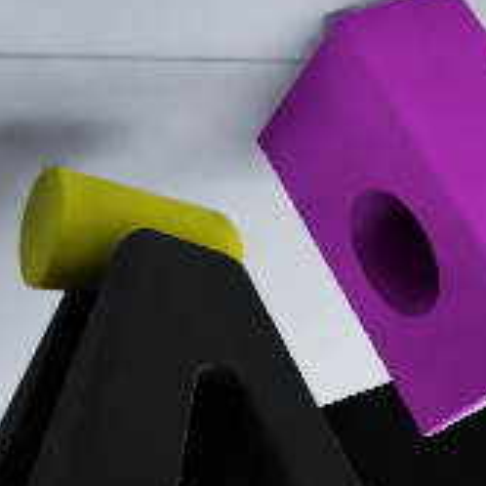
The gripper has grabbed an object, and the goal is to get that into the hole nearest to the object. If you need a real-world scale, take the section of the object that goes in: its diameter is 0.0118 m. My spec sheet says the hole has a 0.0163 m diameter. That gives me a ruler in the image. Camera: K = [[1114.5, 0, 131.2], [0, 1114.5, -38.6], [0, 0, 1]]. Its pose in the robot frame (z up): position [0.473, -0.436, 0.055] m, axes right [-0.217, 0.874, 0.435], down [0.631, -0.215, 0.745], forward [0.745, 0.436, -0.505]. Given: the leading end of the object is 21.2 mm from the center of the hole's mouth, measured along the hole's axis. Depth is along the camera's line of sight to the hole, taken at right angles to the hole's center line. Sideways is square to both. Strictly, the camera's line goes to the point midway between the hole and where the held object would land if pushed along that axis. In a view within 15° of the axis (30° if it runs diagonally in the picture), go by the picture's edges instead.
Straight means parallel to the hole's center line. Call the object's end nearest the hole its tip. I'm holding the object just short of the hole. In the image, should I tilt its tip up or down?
Up
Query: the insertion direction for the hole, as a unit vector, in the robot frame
[0.00, 1.00, 0.00]
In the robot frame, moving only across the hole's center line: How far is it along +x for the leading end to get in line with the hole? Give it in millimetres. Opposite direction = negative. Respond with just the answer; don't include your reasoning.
3.6
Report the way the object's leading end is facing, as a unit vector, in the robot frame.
[0.23, 0.89, 0.40]
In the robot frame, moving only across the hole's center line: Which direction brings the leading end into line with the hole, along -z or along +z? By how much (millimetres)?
5.1 mm +z
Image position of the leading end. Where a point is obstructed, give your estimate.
[238, 261]
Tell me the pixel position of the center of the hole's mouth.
[392, 252]
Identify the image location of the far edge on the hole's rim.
[359, 265]
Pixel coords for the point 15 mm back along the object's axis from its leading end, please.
[120, 240]
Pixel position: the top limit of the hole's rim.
[364, 190]
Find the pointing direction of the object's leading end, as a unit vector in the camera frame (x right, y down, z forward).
[0.90, 0.25, 0.36]
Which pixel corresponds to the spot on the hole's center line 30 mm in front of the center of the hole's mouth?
[184, 341]
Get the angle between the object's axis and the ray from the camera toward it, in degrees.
60.7
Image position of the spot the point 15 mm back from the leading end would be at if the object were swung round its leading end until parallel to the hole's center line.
[123, 306]
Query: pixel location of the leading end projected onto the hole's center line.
[250, 313]
